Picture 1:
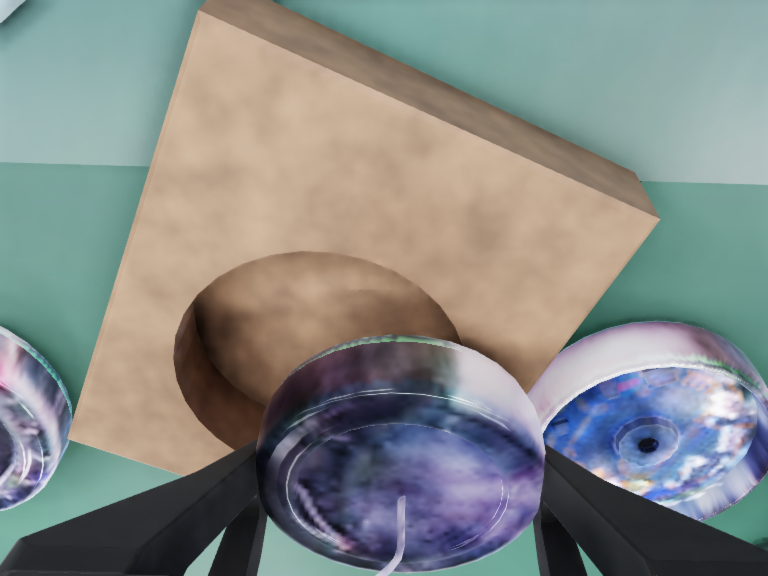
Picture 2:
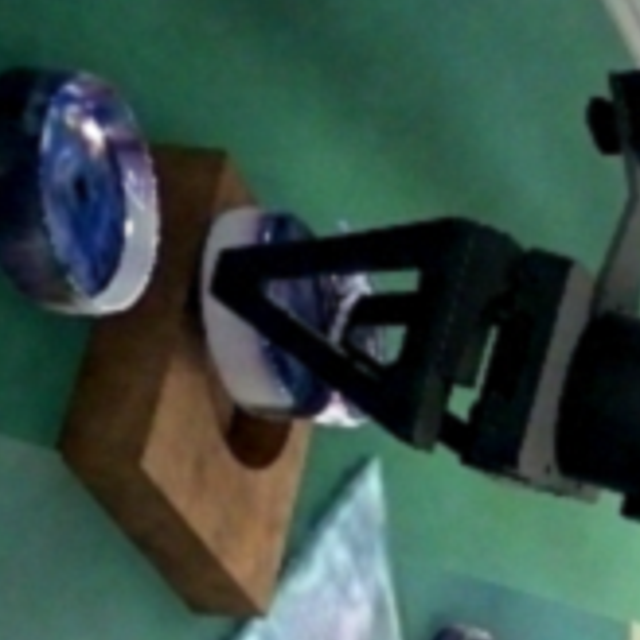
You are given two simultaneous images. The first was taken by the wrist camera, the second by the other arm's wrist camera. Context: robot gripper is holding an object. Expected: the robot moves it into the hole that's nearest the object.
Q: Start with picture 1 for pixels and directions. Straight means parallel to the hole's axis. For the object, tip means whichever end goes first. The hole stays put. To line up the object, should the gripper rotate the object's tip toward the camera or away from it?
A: Rotate the tip 3° away from the camera.
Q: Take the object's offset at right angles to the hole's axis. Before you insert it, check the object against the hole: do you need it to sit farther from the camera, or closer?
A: Closer
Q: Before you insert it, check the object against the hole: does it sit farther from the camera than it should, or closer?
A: Farther
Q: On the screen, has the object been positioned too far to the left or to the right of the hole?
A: It has been positioned too far to the right.
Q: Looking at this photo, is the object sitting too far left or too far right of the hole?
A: It's sitting too far right.
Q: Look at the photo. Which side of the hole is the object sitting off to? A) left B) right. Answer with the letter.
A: B
